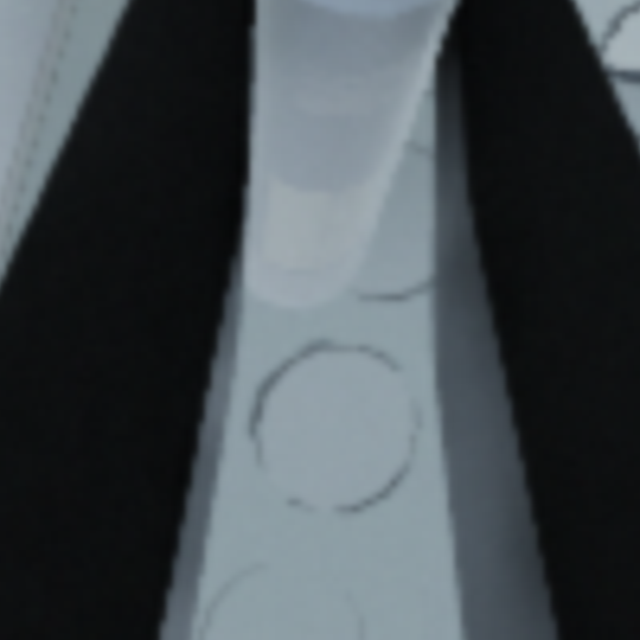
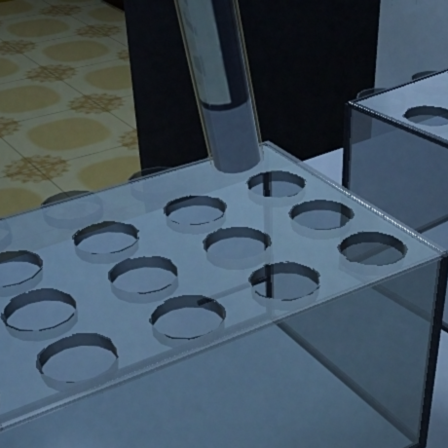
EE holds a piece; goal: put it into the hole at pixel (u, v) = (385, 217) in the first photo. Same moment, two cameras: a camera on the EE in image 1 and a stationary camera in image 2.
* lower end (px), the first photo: [297, 239]
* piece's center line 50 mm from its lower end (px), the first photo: [330, 83]
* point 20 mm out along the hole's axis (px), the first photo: [348, 162]
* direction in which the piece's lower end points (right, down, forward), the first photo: [-0.14, 0.34, 0.93]
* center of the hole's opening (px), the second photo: [237, 243]
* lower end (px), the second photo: [237, 160]
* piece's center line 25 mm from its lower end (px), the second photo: [210, 21]
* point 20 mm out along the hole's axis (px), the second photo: [233, 137]
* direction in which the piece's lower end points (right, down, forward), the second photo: [0.14, 0.70, 0.70]
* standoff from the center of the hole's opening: 13 mm
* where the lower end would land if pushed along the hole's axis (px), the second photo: [239, 227]
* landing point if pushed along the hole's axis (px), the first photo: [325, 270]

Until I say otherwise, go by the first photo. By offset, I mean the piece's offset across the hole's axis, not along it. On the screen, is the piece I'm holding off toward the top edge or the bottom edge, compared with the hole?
bottom

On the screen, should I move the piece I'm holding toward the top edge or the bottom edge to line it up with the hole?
top

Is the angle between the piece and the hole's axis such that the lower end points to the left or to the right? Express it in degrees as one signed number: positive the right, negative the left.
-11

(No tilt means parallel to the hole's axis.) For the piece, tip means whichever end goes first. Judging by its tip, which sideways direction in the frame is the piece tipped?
Left

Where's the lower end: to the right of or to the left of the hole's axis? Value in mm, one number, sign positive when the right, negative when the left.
-4

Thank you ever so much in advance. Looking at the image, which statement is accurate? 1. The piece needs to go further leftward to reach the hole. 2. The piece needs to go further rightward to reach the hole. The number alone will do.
2
